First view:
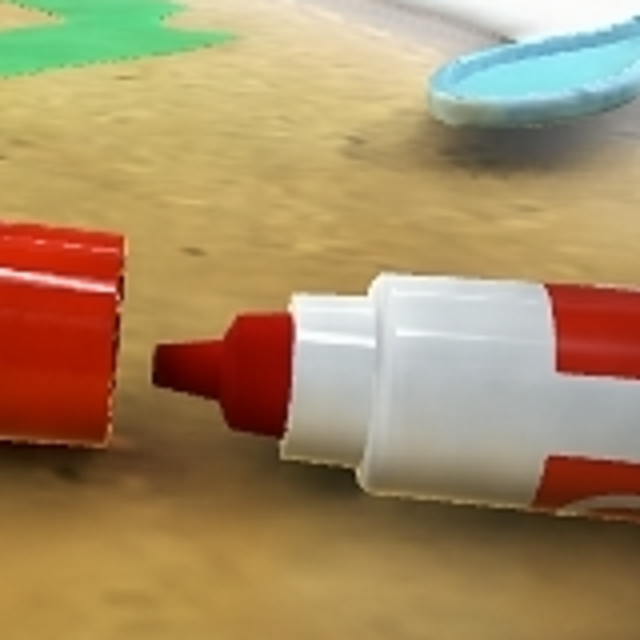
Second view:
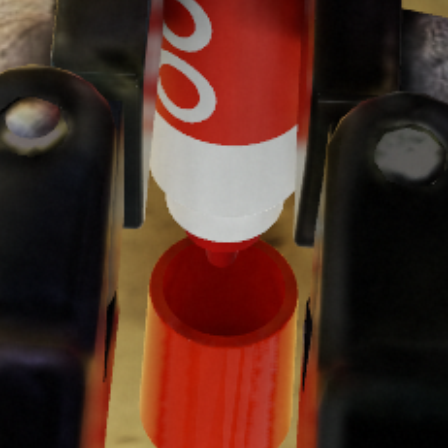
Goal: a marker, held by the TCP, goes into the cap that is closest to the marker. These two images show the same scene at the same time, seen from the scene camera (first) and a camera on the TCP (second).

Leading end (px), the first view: x=153, y=364
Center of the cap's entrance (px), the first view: x=117, y=340
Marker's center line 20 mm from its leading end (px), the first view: x=426, y=387
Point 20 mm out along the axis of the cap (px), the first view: x=390, y=366
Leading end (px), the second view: x=221, y=255
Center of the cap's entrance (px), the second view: x=223, y=286
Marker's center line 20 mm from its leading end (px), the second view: x=228, y=132
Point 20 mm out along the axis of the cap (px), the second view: x=232, y=163
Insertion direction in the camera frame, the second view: [-0.02, 0.76, 0.65]
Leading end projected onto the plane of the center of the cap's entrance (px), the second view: x=220, y=272
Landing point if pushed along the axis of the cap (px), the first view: x=115, y=361
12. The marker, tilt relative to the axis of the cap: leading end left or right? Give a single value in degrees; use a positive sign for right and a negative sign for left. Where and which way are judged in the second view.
0
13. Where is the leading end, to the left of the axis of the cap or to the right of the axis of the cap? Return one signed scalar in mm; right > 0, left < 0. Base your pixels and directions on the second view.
0
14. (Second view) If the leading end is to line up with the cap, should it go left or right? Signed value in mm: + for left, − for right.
0
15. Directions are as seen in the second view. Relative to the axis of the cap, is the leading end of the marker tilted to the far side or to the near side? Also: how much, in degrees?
Far side, 1 deg
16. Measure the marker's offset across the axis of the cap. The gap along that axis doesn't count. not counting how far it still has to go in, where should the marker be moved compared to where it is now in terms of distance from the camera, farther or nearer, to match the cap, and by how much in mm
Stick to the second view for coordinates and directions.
nearer, 2 mm
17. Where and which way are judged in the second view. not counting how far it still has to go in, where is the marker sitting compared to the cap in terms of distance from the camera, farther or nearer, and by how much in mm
farther, 2 mm
